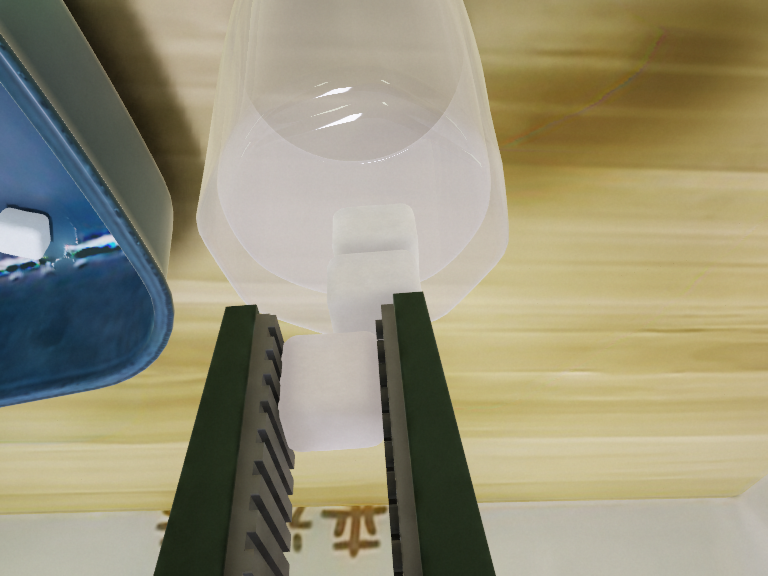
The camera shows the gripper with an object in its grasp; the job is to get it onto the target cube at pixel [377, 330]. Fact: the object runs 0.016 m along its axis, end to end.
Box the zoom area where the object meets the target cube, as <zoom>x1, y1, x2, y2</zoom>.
<zoom>160, 180, 450, 470</zoom>
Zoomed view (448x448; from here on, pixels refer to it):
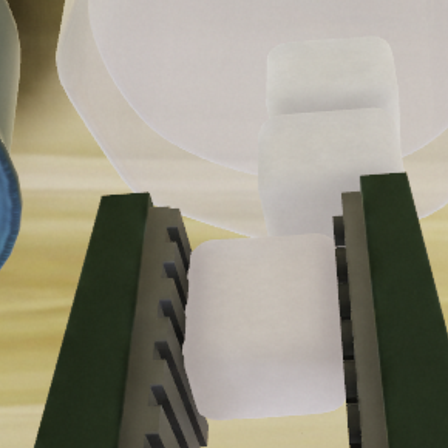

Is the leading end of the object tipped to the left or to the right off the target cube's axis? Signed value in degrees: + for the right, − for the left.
-1

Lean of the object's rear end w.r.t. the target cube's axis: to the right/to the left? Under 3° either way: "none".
none

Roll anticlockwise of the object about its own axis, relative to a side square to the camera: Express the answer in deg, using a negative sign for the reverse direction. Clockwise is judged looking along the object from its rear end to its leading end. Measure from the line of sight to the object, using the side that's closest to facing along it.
+4

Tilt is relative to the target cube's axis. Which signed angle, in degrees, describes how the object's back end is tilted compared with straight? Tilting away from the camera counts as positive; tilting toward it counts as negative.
+3°

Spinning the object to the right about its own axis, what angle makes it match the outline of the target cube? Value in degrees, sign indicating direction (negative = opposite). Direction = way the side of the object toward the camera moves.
-3

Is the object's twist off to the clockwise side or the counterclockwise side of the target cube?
clockwise

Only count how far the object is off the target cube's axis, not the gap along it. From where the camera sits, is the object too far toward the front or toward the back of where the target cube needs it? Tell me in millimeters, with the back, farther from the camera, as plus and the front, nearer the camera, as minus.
+1.6 mm

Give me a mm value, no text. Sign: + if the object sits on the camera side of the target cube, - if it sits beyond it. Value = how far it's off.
-1.6
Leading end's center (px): [268, 261]
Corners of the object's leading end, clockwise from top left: [189, 231], [337, 223], [338, 287], [204, 295]
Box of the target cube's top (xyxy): [260, 180, 402, 278]
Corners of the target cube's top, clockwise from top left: [260, 192], [401, 180], [402, 267], [277, 278]
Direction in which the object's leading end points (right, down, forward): [-0.07, -0.75, 0.66]
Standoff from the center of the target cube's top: 2.5 mm
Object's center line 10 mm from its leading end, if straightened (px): [267, 338]
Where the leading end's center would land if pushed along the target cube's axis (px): [268, 243]
